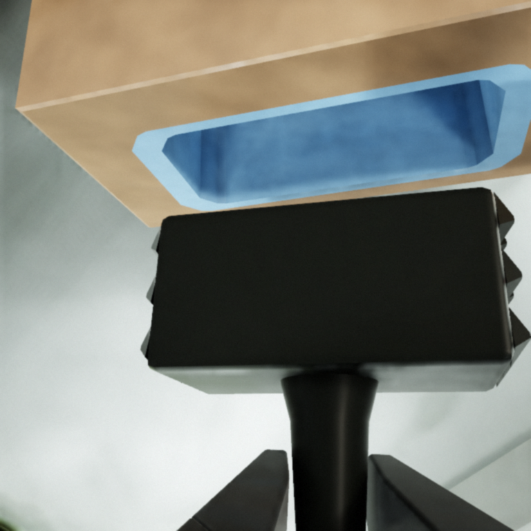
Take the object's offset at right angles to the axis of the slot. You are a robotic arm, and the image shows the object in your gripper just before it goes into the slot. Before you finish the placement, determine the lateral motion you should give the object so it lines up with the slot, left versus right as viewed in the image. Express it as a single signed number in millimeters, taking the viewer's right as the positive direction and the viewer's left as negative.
+2 mm

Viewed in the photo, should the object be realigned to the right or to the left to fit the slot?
Right

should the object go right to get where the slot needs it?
yes

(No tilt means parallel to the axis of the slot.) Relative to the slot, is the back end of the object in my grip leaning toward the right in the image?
No

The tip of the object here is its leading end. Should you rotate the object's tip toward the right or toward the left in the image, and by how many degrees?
Toward the left, 3°

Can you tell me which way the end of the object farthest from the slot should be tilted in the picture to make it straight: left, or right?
Right
